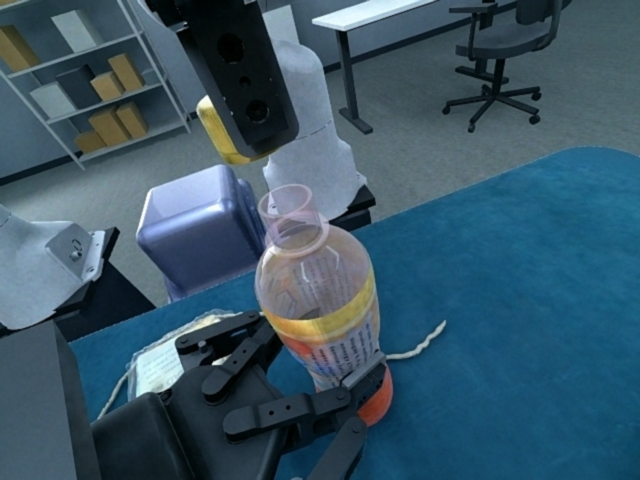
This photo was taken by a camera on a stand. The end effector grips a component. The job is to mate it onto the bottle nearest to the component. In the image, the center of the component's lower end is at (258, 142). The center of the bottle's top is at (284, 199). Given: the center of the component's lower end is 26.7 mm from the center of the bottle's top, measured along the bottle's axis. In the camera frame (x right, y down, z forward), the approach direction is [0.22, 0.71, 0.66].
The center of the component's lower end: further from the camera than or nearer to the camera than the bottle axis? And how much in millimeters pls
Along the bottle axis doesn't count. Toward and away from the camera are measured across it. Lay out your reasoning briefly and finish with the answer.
Leading end at (258, 142), bottle at (284, 199)
Gap along the axis ≈ 26.7 mm
Pushed straight on, it lands at (279, 197)
Its miss has a component of 4.2 px further from the camera
Scale that way ≈ 1.19 px/mm
Offset = 4.2 / 1.19 = 3.5 mm
=> 3.5 mm further
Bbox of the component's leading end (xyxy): [222, 123, 294, 164]
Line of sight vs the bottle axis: 58°
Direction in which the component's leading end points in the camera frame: [0.29, 0.69, 0.66]
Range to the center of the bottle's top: 13.6 cm
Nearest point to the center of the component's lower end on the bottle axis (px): (263, 144)
